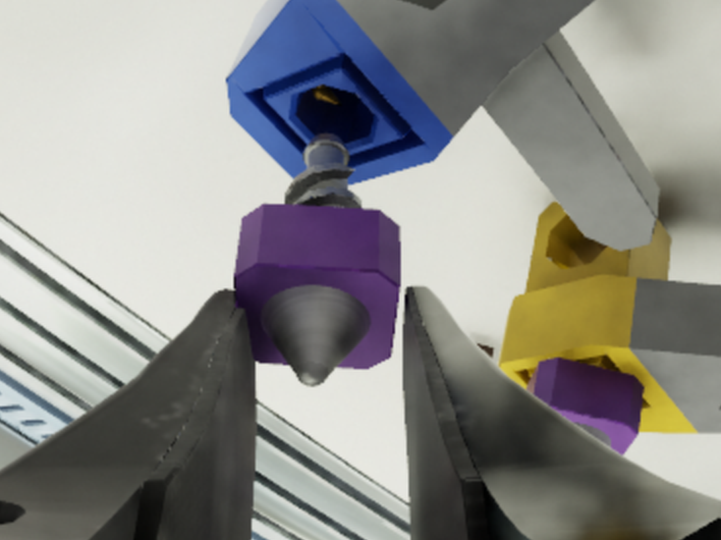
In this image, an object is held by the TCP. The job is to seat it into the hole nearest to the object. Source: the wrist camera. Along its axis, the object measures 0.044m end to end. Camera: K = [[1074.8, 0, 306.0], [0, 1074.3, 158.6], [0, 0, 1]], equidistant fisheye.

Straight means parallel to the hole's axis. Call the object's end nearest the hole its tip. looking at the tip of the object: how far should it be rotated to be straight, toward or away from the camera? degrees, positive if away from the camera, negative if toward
-9.3°
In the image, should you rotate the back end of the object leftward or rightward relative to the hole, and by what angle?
Leftward, 10.6°
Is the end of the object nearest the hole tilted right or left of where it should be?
left
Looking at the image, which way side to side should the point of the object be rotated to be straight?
Right
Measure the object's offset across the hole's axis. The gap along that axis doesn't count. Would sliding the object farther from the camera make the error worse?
Yes
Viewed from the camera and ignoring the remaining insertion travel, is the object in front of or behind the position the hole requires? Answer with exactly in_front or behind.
behind
